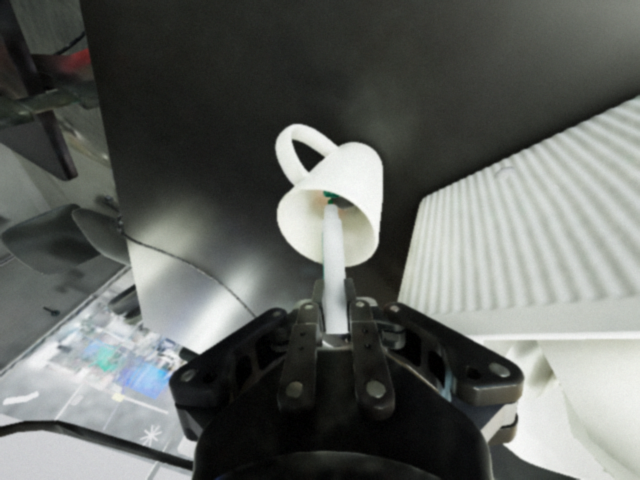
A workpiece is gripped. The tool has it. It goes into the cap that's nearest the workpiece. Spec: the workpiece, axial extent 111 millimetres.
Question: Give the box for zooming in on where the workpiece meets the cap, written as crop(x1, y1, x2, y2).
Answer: crop(280, 160, 380, 260)
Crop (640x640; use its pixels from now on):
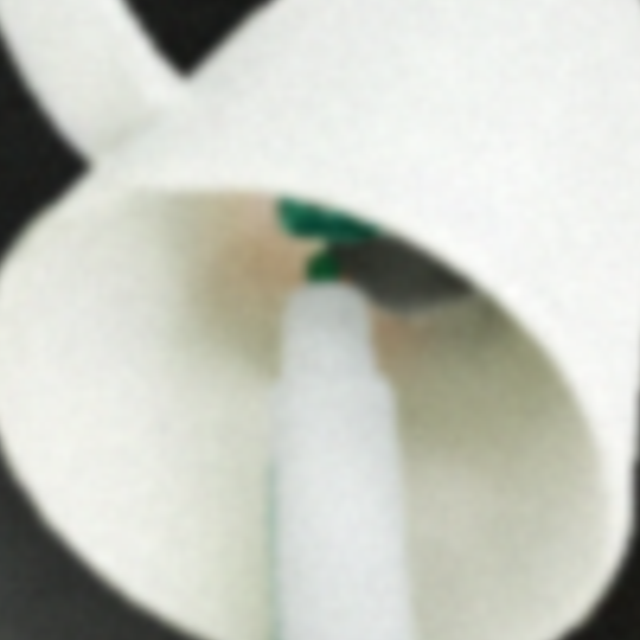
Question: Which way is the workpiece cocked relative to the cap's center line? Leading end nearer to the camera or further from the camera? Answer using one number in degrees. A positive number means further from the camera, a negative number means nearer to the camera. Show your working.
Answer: If it were straight, the workpiece would be seen about 77° from end-on
It's seen about 62° from end-on
Its rear end leans 77 - 62 = 15° nearer to the camera, so its leading end points further from the camera
=> 15
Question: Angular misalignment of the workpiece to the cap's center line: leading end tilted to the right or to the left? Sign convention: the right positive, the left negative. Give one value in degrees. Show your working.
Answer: Leading end at (322, 254)
50 mm back along its center line: (339, 596)
If it were straight, that would be at (309, 607)
The difference has a component of 28.9 px to the right
At about 7.39 px/mm, that's 28.9 / 7.39 = 3.9 mm
Its rear end leans asin(3.9 / 50) = 4° that way, so its leading end points to the left
=> -4
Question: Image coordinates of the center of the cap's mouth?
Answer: (336, 227)
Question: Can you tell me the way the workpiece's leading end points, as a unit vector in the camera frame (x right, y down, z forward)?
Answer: [-0.03, -0.95, 0.31]
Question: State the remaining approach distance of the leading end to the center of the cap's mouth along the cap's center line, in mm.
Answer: 2.8 mm
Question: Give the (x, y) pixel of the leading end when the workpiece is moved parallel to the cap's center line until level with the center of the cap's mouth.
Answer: (322, 235)
